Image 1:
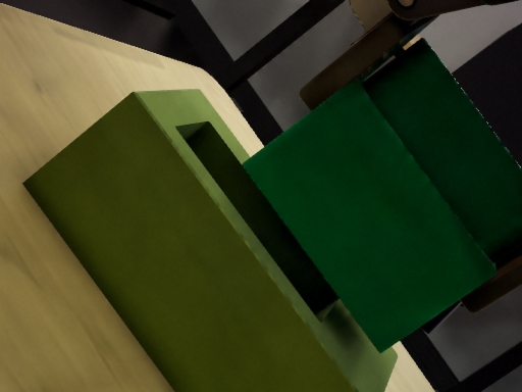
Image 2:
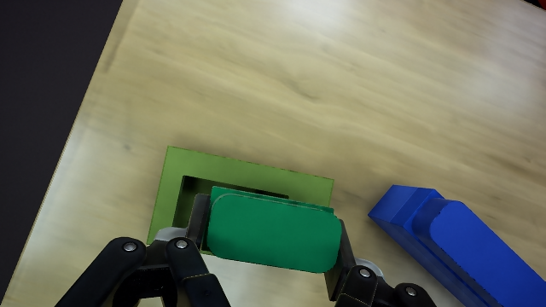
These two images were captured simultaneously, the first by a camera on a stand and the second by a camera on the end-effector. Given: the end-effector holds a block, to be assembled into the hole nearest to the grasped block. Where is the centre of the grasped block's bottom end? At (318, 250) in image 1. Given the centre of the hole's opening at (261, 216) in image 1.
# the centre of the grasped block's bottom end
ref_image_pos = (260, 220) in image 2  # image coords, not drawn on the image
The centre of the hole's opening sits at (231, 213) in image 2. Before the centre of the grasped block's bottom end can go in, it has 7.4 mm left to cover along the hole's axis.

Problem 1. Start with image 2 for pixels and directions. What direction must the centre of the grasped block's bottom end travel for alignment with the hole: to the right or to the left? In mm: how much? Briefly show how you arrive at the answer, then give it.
Leading end at (260, 220), hole at (231, 213)
Gap along the axis ≈ 7.4 mm
Pushed straight in, it lands at (259, 219)
Its miss has a component of 27.7 px to the right
Scale that way ≈ 1.64 px/mm
Offset = 27.7 / 1.64 = 16.9 mm
So: Left, 16.9 mm

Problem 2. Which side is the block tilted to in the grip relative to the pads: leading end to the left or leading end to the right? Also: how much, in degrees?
Left, 2°

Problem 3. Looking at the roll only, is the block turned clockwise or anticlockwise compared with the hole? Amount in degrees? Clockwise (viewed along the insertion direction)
Anticlockwise, 1°

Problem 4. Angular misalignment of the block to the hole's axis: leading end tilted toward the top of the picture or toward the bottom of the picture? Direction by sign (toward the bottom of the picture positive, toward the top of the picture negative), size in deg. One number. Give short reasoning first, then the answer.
Leading end at (260, 220)
50 mm back along its center line: (273, 232)
If it were straight, that would be at (271, 236)
The difference has a component of 4.0 px toward the top of the picture
At about 2.17 px/mm, that's 4.0 / 2.17 = 1.8 mm
Its tail end leans asin(1.8 / 50) = 2° that way, so its leading end points toward the bottom of the picture
So: 2

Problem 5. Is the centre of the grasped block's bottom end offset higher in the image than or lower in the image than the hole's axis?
Lower

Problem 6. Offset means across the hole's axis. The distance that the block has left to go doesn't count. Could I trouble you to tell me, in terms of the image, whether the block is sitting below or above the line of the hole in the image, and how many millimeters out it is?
Below, 4.1 mm
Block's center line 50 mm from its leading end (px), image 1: (465, 144)
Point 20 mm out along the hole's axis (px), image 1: (316, 174)
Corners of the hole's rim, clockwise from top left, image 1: (174, 126), (209, 120), (340, 297), (320, 323)
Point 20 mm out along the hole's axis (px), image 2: (232, 217)
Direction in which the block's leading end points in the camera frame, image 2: [-0.15, 0.07, 0.99]
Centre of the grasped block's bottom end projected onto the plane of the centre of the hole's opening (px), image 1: (297, 265)

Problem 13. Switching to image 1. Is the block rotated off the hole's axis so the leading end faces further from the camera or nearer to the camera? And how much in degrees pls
Nearer, 2°

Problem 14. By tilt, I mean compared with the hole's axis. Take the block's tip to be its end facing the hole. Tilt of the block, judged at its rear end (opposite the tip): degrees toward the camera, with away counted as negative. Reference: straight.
-2°

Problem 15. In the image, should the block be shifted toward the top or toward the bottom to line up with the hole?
Toward the top

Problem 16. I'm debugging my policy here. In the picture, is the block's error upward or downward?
Downward
